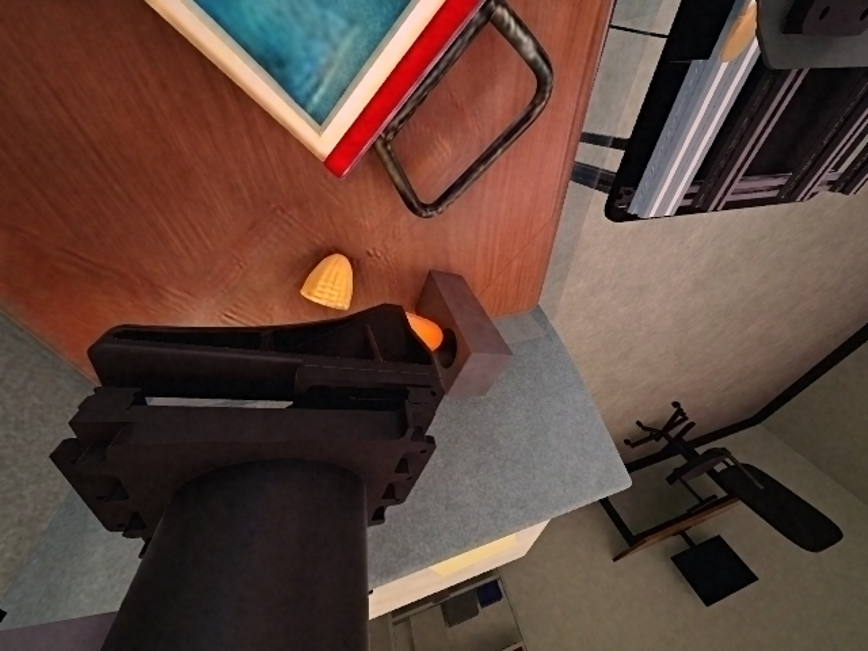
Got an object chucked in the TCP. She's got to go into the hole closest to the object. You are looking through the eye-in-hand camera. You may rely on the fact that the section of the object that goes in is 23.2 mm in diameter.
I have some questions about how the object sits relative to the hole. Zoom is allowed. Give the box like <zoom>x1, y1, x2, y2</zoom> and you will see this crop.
<zoom>370, 250, 510, 390</zoom>
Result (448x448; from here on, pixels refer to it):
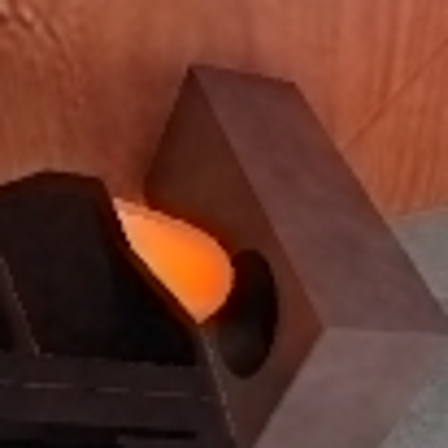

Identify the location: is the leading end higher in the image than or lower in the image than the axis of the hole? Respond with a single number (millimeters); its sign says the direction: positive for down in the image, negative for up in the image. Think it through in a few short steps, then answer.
Leading end at (228, 277), hole at (244, 313)
Gap along the axis ≈ 2.7 mm
Pushed straight in, it lands at (238, 278)
Its miss has a component of 34.5 px up in the image
Scale that way ≈ 4.52 px/mm
Offset = 34.5 / 4.52 = 7.6 mm
Final answer: -7.6

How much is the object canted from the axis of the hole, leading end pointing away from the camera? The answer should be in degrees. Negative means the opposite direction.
2

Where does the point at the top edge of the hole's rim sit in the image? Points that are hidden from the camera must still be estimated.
(248, 248)

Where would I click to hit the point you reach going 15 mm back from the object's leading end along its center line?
(166, 275)

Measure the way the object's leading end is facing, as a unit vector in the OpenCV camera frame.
[0.89, 0.04, 0.46]

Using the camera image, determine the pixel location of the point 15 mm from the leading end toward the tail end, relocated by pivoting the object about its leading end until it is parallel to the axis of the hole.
(165, 272)

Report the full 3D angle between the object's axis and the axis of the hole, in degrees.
4°
